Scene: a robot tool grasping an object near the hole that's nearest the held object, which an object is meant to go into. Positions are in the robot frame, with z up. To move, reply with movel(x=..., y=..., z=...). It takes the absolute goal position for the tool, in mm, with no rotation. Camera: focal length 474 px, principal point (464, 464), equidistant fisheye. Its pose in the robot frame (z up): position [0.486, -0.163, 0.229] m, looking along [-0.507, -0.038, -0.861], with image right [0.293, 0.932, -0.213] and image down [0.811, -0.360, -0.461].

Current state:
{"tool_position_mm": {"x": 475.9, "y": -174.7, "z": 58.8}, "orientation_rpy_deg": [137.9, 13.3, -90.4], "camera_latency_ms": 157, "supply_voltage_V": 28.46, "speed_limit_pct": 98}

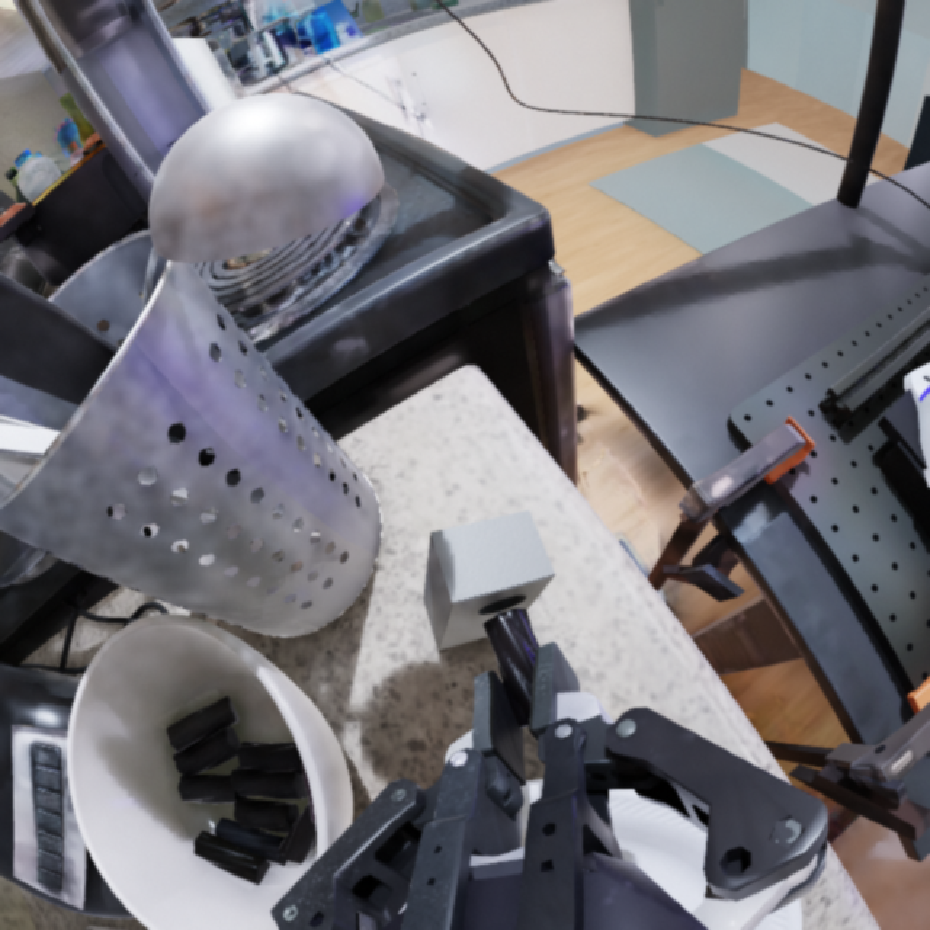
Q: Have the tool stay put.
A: movel(x=475.9, y=-174.7, z=58.8)
